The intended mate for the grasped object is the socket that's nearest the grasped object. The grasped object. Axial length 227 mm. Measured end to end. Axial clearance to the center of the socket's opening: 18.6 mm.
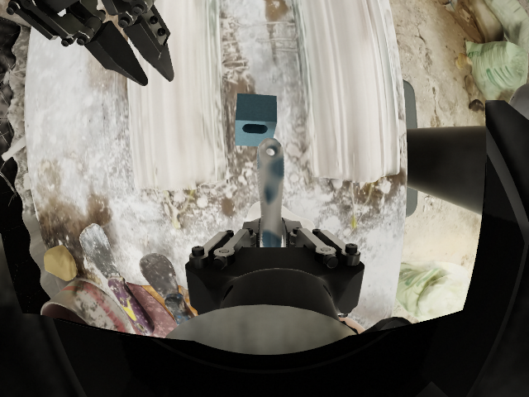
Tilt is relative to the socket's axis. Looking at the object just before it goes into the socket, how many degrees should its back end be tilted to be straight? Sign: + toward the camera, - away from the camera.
+7.7°
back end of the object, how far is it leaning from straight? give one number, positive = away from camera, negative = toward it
+7.7°
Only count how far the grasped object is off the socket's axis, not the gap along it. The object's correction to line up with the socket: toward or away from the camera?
Away
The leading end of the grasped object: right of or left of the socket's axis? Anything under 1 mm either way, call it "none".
right
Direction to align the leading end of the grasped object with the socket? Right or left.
left
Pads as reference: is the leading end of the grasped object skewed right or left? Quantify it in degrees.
0.4° left
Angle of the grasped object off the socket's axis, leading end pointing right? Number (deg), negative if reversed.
-1.4
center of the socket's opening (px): (254, 128)
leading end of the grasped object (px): (270, 138)
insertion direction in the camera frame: [0.00, -0.94, 0.33]
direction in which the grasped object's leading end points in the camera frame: [-0.02, -0.98, 0.20]
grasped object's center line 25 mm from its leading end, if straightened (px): (270, 161)
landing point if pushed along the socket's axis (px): (270, 123)
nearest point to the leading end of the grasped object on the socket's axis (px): (254, 144)
